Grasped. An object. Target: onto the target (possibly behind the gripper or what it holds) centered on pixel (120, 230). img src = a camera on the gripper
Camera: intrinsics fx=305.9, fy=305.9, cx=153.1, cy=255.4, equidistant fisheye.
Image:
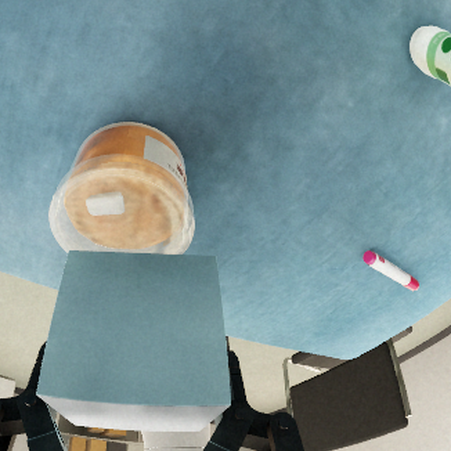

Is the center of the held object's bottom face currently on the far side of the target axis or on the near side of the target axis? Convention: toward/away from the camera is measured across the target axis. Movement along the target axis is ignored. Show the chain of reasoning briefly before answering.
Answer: Leading end at (142, 293), target at (120, 230)
Gap along the axis ≈ 31.4 mm
Pushed straight on, it lands at (144, 251)
Its miss has a component of 18.2 px to the far side
Scale that way ≈ 1.15 px/mm
Offset = 18.2 / 1.15 = 15.8 mm
Final answer: far side

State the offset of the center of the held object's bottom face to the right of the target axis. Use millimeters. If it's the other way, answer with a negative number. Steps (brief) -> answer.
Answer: Leading end at (142, 293), target at (120, 230)
Gap along the axis ≈ 31.4 mm
Pushed straight on, it lands at (144, 251)
Its miss has a component of 26.8 px right
Scale that way ≈ 1.68 px/mm
Offset = 26.8 / 1.68 = 16.0 mm
Final answer: 16.0

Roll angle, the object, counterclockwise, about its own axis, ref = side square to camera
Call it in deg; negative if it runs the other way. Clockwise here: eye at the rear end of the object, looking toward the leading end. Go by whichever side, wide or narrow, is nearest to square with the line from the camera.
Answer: 2

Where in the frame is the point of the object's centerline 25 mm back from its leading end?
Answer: (139, 334)

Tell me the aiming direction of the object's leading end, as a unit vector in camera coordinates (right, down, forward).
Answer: [0.03, -0.76, 0.65]

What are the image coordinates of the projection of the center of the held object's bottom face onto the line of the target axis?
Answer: (113, 273)
